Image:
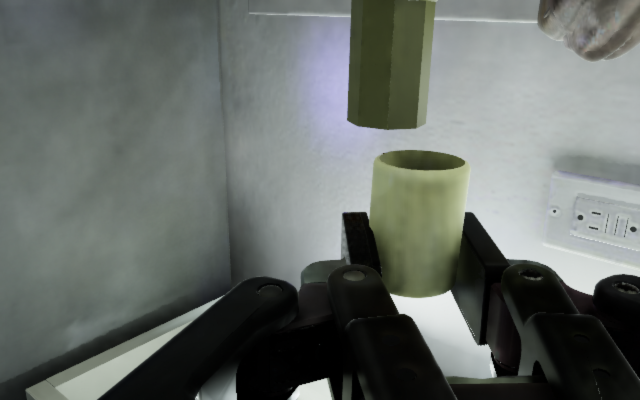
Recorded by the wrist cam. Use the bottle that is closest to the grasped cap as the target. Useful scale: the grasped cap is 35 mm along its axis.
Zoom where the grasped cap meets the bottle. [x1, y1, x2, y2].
[250, 0, 550, 300]
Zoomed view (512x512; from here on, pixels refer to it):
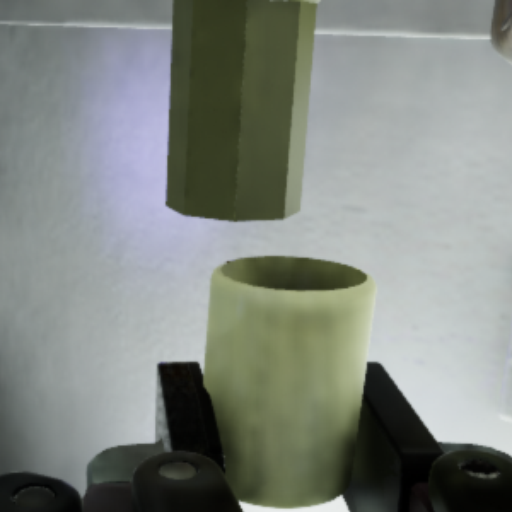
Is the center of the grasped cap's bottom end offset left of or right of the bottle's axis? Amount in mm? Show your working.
Leading end at (293, 271), bottle at (232, 208)
Gap along the axis ≈ 8.2 mm
Pushed straight on, it lands at (297, 218)
Its miss has a component of 66.0 px right
Scale that way ≈ 6.61 px/mm
Offset = 66.0 / 6.61 = 10.0 mm
So: 10.0 mm right
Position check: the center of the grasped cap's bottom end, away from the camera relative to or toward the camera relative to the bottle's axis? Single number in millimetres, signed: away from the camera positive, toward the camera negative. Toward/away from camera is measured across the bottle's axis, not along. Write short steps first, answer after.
Leading end at (293, 271), bottle at (232, 208)
Gap along the axis ≈ 8.2 mm
Pushed straight on, it lands at (297, 218)
Its miss has a component of 6.8 px toward the camera
Scale that way ≈ 1.23 px/mm
Offset = 6.8 / 1.23 = 5.5 mm
So: -5.5
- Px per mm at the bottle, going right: 6.4
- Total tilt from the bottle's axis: 0 deg
